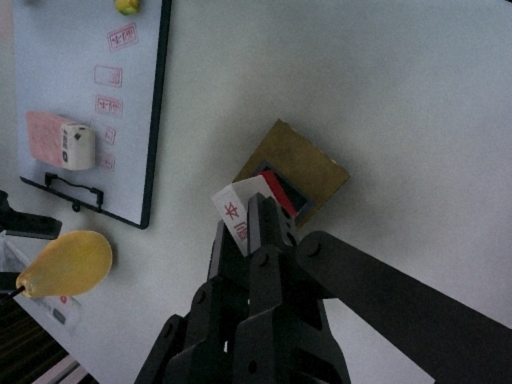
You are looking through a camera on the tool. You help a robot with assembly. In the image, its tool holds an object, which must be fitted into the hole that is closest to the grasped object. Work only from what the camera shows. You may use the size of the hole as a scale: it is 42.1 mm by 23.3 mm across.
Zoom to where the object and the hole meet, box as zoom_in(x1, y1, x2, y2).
zoom_in(230, 150, 340, 260)
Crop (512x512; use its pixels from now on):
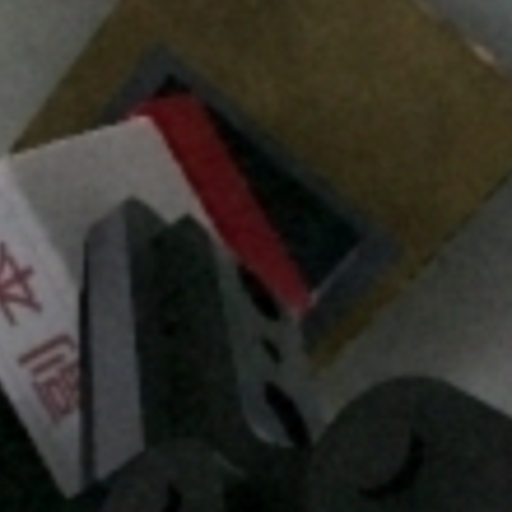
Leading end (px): (205, 224)
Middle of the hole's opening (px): (224, 208)
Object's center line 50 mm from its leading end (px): (85, 299)
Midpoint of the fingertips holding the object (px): (100, 351)
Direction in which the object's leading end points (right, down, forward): [0.34, -0.14, 0.93]
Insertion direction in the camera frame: [0.32, -0.18, 0.93]

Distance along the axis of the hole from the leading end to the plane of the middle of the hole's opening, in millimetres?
Can't tell exactly at this size: probably 4 to 23 mm. A closer look would help.
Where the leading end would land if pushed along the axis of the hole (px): (222, 209)
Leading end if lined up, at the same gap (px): (207, 222)

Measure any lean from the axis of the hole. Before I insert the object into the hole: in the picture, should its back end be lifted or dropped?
Dropped

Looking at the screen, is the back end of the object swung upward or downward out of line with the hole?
upward

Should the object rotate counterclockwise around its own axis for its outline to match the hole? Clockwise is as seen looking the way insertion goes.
Yes

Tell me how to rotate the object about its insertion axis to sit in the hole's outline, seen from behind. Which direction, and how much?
Counterclockwise, 19.4 degrees
